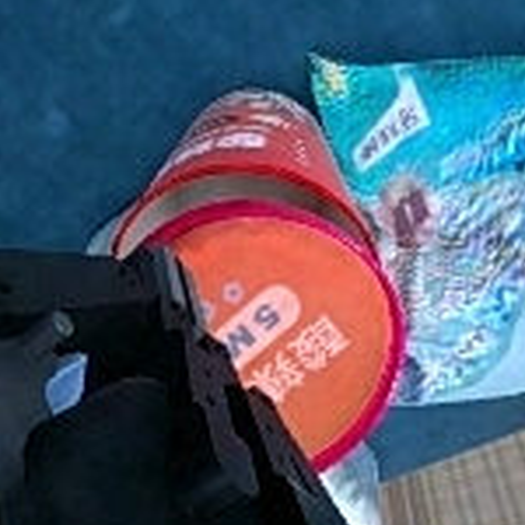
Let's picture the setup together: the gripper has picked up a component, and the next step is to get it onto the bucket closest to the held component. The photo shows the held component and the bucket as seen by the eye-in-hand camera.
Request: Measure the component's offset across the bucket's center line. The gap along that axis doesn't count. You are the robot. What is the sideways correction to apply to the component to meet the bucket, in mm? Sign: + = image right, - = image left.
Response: -3.1 mm
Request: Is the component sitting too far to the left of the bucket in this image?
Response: No
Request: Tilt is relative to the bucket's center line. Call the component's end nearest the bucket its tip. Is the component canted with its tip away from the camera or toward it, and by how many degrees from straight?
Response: Tip away from the camera, 11°
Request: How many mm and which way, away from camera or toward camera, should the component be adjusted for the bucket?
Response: 7.9 mm toward the camera.
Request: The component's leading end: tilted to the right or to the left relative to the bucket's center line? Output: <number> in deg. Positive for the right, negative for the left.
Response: -19
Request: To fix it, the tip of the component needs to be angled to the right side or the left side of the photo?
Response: It needs to be angled to the right side.
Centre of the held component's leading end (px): (246, 350)
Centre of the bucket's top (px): (242, 297)
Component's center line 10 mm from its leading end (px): (254, 363)
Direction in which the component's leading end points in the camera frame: [-0.27, -0.46, 0.85]
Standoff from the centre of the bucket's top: 23.1 mm
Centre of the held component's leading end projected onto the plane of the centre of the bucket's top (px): (248, 313)
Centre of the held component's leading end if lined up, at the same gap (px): (239, 333)
